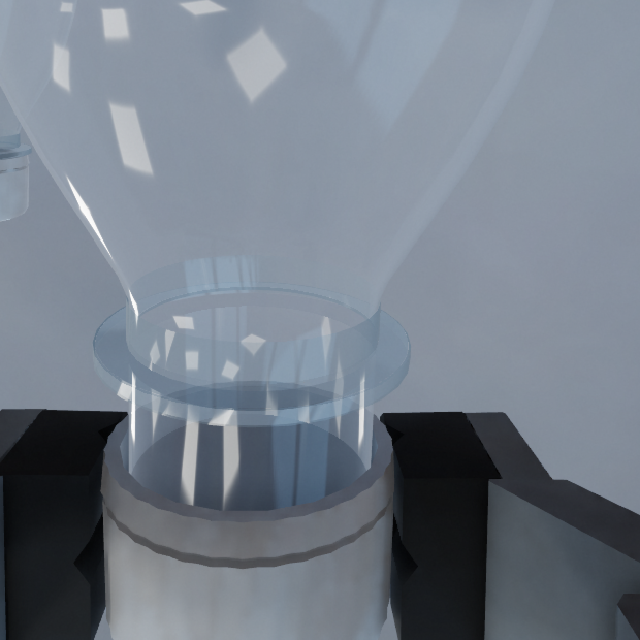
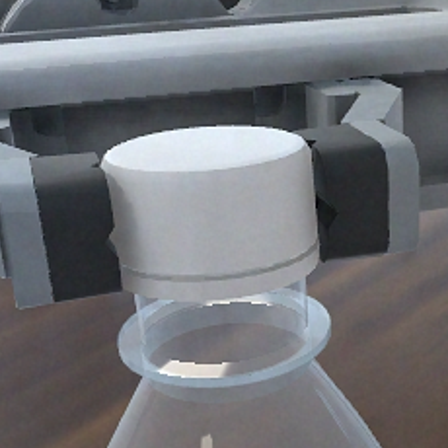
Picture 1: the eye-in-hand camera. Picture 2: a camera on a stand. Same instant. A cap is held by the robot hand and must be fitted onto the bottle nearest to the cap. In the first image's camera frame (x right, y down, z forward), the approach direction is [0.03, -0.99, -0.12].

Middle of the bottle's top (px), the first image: (253,349)
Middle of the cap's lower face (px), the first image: (250,436)
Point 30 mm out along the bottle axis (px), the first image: (247,604)
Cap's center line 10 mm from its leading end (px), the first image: (249,525)
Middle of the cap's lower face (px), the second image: (217,265)
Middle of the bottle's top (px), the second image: (224,323)
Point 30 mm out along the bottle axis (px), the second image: (204,135)
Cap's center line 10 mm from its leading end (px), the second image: (211,201)
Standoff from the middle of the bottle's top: 0.010 m
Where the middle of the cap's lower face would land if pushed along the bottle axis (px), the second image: (223,323)
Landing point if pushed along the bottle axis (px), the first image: (252,350)
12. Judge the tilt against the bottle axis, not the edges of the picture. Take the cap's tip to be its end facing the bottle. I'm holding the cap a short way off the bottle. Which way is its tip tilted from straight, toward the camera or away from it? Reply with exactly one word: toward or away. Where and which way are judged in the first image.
away
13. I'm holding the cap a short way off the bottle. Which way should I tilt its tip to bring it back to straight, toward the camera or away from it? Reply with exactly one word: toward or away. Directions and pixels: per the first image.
toward
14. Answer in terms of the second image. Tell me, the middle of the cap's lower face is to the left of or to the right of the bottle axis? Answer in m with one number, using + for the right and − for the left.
0.000
